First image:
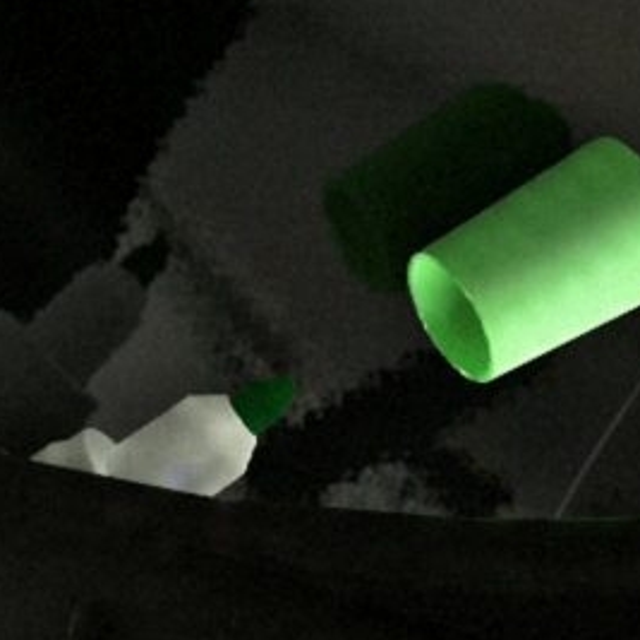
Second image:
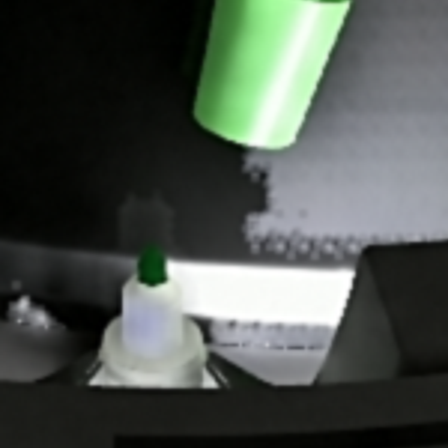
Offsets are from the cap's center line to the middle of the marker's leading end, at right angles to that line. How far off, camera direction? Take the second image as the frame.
7 mm too close to the camera.

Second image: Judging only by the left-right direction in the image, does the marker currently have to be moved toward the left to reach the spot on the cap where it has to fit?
No

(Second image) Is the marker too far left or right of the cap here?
left

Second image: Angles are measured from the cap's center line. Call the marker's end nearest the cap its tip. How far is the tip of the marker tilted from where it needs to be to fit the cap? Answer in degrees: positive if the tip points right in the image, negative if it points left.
-13.0°

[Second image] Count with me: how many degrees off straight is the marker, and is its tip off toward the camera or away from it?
10.2 degrees, toward the camera.

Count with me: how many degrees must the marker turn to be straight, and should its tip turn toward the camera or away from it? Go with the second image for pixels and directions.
10.2 degrees, away from the camera.
